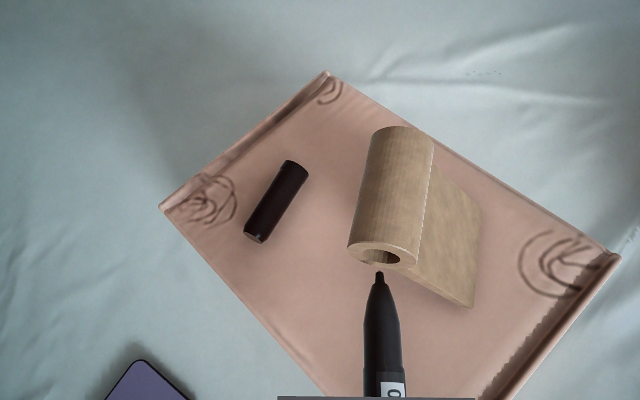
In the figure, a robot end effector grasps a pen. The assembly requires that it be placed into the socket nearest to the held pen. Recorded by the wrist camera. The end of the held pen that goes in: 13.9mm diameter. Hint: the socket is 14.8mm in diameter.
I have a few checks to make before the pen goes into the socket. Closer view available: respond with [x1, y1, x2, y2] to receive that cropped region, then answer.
[290, 180, 510, 400]
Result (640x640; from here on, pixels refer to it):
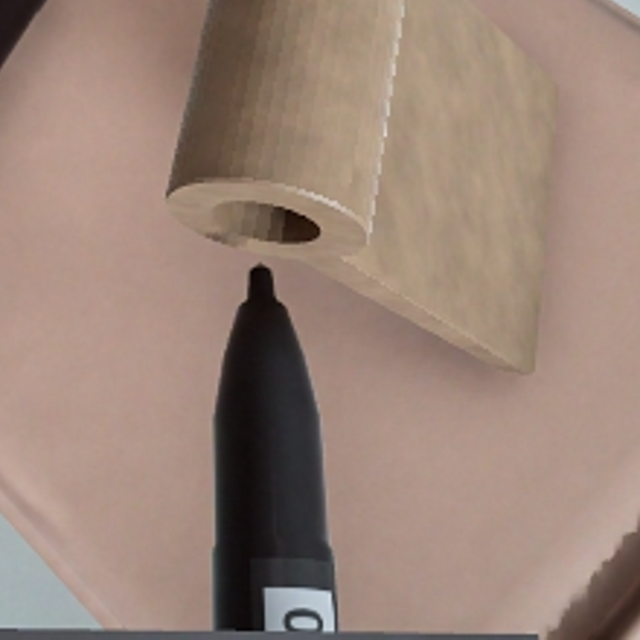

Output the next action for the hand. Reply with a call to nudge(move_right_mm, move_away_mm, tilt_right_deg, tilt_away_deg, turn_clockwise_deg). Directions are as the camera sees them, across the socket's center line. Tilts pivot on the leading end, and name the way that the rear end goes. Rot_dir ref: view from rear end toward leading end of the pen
nudge(-0.2, -6.7, -12, 4, 0)

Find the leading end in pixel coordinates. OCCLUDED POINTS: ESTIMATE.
(259, 261)

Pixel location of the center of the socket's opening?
(265, 223)

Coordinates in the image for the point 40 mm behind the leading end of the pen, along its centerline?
(273, 571)

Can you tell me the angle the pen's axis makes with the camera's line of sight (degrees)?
69 degrees

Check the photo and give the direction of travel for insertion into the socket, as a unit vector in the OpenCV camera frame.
[0.23, -0.88, 0.42]

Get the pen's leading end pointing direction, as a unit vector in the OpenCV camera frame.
[0.03, -0.86, 0.50]

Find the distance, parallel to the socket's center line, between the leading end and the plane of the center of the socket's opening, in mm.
3 mm

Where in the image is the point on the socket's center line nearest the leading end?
(261, 246)

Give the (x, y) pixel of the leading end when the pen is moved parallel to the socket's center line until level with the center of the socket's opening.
(263, 239)
